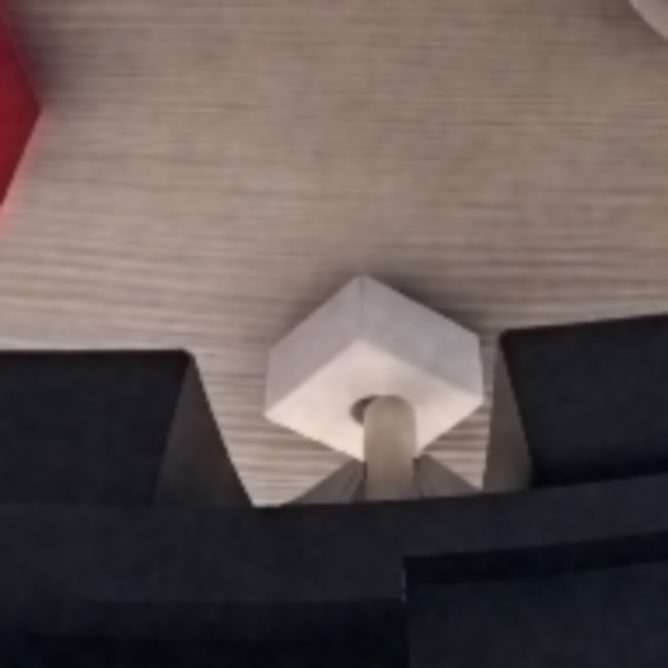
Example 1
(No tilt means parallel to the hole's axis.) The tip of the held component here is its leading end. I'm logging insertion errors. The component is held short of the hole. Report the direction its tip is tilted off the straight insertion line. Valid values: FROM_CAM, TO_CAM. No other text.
FROM_CAM
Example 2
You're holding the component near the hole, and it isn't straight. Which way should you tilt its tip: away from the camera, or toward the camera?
toward
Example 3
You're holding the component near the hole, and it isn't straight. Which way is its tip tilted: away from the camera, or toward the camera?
away
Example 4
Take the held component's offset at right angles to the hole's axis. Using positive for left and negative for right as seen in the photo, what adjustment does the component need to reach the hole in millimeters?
+2.3 mm
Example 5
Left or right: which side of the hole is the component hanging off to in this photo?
right
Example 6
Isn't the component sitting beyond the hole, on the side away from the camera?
No
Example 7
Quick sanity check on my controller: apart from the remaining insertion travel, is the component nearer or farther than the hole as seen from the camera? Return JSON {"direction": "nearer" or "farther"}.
{"direction": "nearer"}
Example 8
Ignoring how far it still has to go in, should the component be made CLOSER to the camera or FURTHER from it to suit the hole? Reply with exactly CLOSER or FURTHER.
FURTHER
